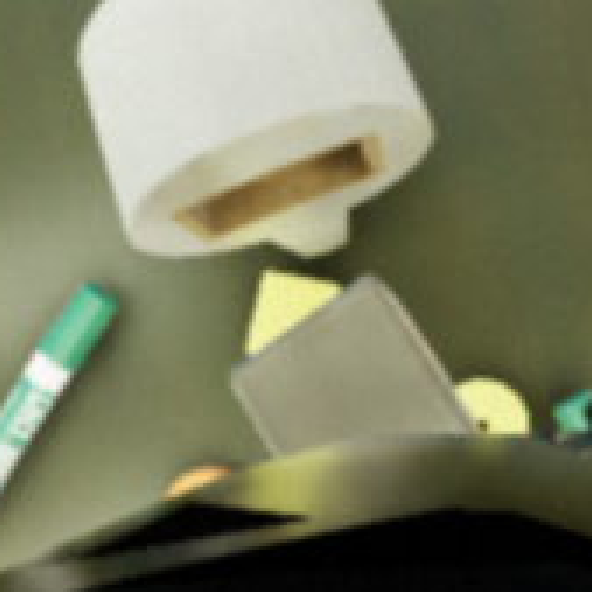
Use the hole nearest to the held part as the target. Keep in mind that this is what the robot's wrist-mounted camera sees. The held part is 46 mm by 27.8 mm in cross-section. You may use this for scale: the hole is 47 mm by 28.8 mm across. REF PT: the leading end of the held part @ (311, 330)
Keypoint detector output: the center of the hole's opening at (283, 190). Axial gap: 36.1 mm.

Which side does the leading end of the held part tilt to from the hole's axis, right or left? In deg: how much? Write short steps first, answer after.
Leading end at (311, 330)
30 mm back along its center line: (370, 423)
If it were straight, that would be at (349, 434)
The difference has a component of 22.9 px right
At about 3.77 px/mm, that's 22.9 / 3.77 = 6.1 mm
Its rear end leans asin(6.1 / 30) = 12° that way, so its leading end points left
So: 12° left
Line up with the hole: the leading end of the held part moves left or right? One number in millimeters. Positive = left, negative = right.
-5.4
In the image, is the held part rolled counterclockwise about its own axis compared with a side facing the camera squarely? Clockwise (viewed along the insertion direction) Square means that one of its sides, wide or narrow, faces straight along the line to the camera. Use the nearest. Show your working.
Across its leading end, its midline runs from (245, 377) to (381, 282)
Square to the camera, that would run from (240, 375) to (383, 286)
So it's rolled about 10° counterclockwise
So: Yes
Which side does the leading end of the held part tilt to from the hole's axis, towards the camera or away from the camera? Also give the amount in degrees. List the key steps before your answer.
If it were straight, the held part would be seen about 82° from end-on
It's seen about 73° from end-on
Its rear end leans 82 - 73 = 9° towards the camera, so its leading end points away from the camera
So: 9° away
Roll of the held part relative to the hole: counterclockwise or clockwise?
Counterclockwise
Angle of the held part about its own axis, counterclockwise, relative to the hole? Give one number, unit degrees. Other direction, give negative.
+6
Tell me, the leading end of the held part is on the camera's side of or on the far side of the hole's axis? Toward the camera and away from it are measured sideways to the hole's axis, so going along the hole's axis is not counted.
Far side
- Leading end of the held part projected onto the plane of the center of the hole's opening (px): (269, 210)
